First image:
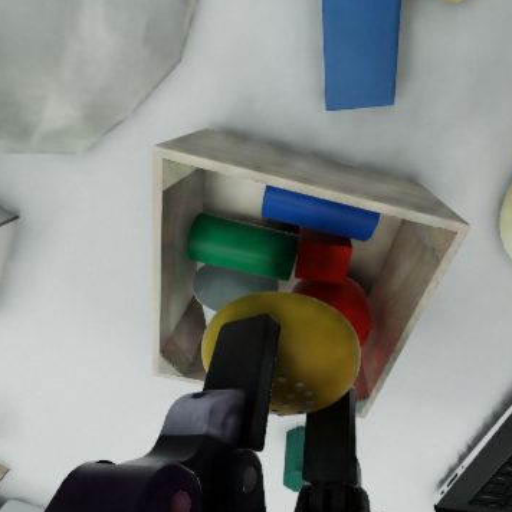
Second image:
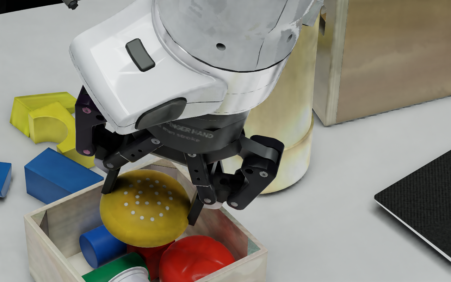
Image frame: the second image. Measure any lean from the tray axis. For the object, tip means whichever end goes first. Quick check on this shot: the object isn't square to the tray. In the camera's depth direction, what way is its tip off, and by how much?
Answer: Away from the camera, 6.4°
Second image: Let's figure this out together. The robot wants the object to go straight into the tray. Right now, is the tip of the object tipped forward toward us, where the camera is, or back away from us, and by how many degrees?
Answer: Back away from us, 6.4 degrees.
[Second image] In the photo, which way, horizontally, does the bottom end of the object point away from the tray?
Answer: Left
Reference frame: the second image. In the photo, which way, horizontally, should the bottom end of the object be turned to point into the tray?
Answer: Right
